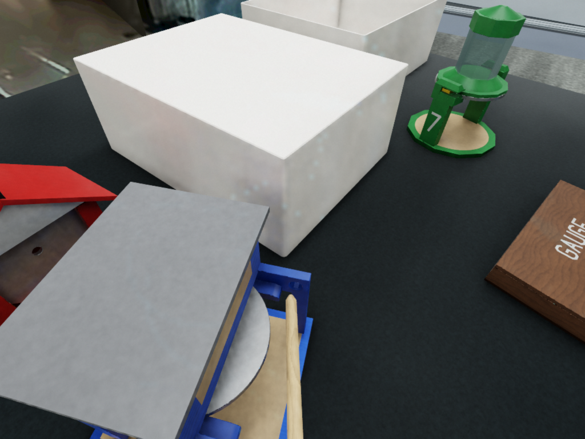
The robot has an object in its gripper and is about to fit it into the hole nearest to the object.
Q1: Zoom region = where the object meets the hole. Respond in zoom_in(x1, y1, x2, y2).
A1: zoom_in(230, 230, 330, 330)
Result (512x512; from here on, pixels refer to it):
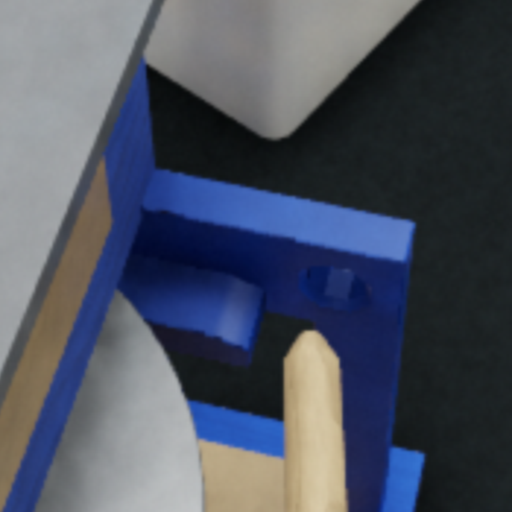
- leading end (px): (310, 337)
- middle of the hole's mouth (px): (334, 288)
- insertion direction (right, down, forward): [0.23, -0.71, 0.66]
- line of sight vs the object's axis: 46.3°
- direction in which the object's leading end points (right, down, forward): [-0.03, -0.54, 0.84]

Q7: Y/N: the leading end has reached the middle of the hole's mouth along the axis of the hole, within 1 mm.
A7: no
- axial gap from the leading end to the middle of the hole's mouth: 14.8 mm
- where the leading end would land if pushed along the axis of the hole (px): (332, 253)
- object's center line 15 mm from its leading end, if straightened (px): (285, 430)

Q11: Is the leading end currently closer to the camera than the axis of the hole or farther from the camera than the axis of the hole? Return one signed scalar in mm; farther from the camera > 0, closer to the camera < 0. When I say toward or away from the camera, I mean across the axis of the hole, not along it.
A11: -9.8

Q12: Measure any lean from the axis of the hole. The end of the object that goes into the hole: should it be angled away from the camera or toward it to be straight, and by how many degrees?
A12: Toward the camera, 16.5°

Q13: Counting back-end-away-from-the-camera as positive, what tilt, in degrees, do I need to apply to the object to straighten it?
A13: 16.5 degrees

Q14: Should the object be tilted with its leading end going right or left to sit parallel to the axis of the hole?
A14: right

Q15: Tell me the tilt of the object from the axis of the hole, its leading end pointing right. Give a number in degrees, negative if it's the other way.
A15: -12.4
